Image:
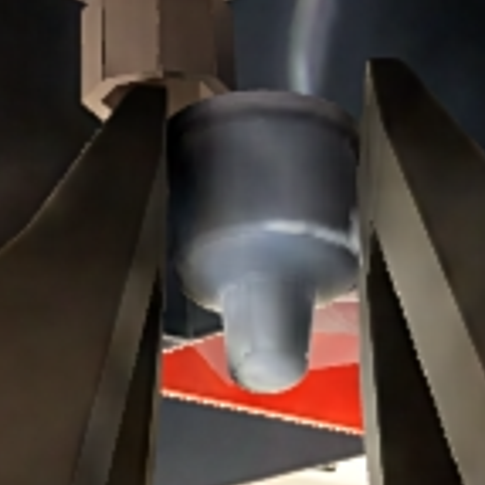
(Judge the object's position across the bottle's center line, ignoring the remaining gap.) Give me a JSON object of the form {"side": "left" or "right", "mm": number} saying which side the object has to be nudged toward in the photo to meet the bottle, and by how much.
{"side": "left", "mm": 8.2}
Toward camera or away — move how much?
1.4 mm toward the camera.
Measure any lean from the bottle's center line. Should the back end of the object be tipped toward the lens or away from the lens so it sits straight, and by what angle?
Away from the lens, 8°
